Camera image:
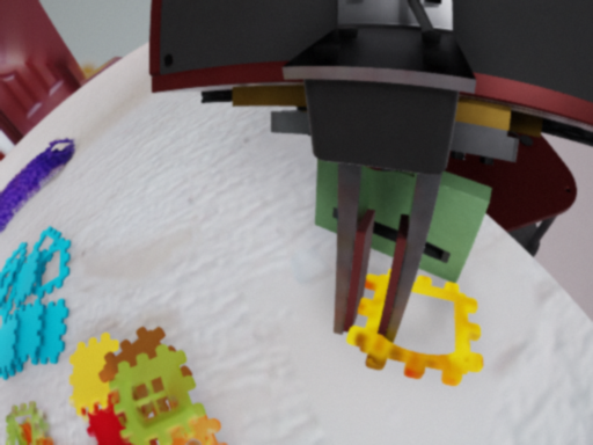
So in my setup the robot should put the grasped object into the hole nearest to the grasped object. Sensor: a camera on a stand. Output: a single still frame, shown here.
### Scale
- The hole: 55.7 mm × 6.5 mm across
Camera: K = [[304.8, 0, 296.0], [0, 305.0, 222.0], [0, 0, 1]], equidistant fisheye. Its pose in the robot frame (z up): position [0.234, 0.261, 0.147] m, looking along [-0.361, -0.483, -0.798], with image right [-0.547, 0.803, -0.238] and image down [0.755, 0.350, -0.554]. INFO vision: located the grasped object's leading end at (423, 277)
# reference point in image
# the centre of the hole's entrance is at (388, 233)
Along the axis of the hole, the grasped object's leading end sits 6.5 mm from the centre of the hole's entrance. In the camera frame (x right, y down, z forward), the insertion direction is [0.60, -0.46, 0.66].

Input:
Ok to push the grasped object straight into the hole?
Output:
No. Tilt the grasped object's tail end 15° left and 7° away from the camera, pivoting on its leading end. Shift the grasped object 25.5 mm left and 6.3 mm toward the camera. Then guide it straight in.

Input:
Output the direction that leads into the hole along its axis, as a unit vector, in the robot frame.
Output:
[-0.91, 0.00, -0.41]

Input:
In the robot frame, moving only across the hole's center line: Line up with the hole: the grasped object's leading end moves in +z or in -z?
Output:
+z

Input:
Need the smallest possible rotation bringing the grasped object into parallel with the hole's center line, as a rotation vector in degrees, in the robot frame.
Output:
[6, 4, -14]

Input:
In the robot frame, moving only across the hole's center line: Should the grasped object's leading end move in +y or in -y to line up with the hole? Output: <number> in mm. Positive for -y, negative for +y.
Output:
23.7
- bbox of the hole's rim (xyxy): [338, 211, 442, 258]
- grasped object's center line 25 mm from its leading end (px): (421, 316)
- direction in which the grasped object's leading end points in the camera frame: [0.35, -0.49, 0.80]
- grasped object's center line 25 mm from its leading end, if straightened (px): (404, 314)
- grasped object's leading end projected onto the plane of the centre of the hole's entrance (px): (427, 269)
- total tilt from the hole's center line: 16°
